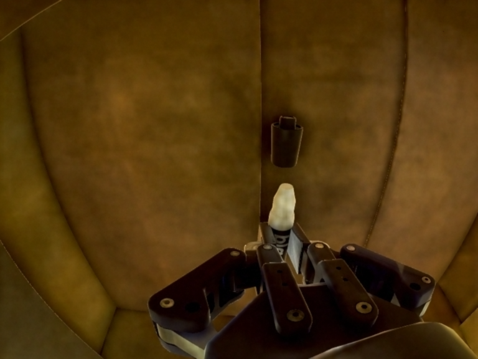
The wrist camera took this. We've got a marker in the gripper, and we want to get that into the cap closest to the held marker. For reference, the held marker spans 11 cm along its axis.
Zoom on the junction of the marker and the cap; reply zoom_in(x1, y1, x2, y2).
zoom_in(240, 140, 350, 250)
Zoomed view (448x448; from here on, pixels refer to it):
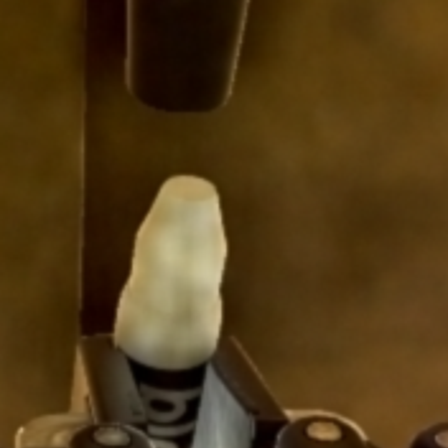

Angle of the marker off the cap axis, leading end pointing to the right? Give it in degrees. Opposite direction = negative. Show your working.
Leading end at (190, 188)
30 mm back along its center line: (164, 344)
If it were straight, that would be at (167, 343)
The difference has a component of 3.5 px to the left
At about 5.9 px/mm, that's 3.5 / 5.9 = 0.6 mm
Its rear end leans asin(0.6 / 30) = 1° that way, so its leading end points to the right
Answer: 1

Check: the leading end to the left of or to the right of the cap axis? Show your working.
Leading end at (190, 188), cap at (178, 90)
Gap along the axis ≈ 15.0 mm
Pushed straight in, it lands at (201, 98)
Its miss has a component of 24.0 px to the right
Scale that way ≈ 6.8 px/mm
Offset = 24.0 / 6.8 = 3.5 mm
Answer: Right

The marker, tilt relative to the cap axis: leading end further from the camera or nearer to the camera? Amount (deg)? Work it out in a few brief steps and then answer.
Leading end at (190, 188)
30 mm back along its center line: (164, 344)
If it were straight, that would be at (167, 343)
The difference has a component of 1.2 px nearer to the camera
At about 3.61 px/mm, that's 1.2 / 3.61 = 0.3 mm
Its rear end leans asin(0.3 / 30) = 1° that way, so its leading end points further from the camera
Answer: Further, 1 degree

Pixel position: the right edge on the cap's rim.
(227, 96)
